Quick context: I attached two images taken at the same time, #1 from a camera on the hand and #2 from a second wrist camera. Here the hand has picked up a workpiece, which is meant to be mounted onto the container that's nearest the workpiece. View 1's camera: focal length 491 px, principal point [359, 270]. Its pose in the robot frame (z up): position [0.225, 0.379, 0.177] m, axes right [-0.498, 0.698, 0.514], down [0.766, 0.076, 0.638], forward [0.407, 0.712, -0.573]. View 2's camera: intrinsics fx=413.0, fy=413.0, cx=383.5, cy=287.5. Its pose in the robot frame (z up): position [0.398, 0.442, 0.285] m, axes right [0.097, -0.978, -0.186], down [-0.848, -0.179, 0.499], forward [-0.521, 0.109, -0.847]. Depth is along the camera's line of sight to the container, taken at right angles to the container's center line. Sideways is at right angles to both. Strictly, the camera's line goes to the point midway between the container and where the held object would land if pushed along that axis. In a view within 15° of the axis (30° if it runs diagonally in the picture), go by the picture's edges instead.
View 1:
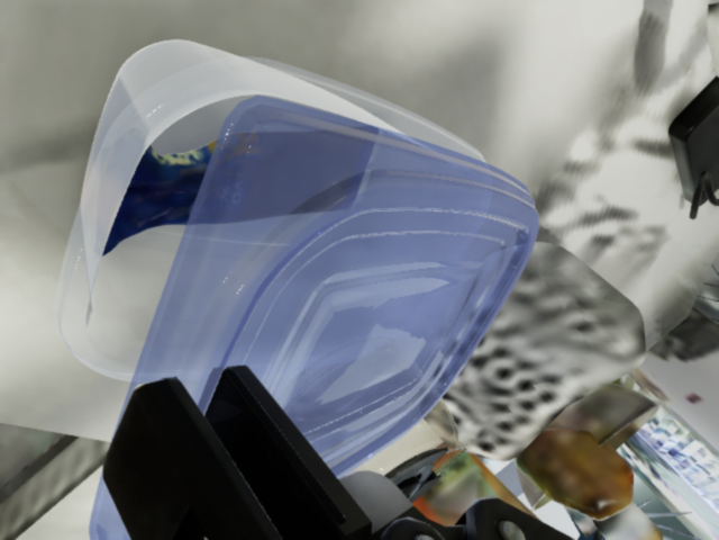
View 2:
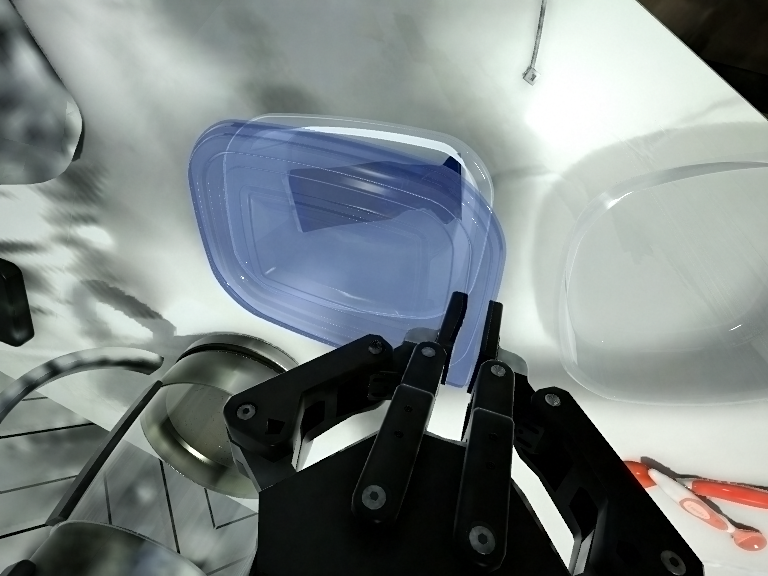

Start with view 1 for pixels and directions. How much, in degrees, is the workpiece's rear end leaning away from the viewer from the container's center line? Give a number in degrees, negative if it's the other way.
+5
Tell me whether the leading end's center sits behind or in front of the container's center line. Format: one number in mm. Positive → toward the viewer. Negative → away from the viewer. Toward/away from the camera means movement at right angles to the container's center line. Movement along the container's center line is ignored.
+1.0
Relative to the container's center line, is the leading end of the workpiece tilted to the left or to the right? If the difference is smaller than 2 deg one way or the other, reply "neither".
Left
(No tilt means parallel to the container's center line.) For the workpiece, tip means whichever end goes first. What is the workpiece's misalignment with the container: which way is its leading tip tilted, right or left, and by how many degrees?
Left, 13 degrees
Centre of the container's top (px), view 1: [321, 265]
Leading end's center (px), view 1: [377, 344]
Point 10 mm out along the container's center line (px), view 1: [335, 283]
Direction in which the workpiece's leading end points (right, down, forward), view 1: [-0.70, -0.53, 0.48]
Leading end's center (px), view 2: [332, 257]
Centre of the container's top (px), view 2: [349, 228]
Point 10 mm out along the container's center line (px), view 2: [345, 234]
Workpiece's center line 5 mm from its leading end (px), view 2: [327, 262]
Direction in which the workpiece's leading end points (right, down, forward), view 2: [0.38, -0.57, 0.73]
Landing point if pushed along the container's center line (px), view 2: [351, 228]
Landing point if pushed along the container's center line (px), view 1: [319, 265]
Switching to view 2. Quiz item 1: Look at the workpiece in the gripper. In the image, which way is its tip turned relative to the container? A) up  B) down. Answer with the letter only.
A
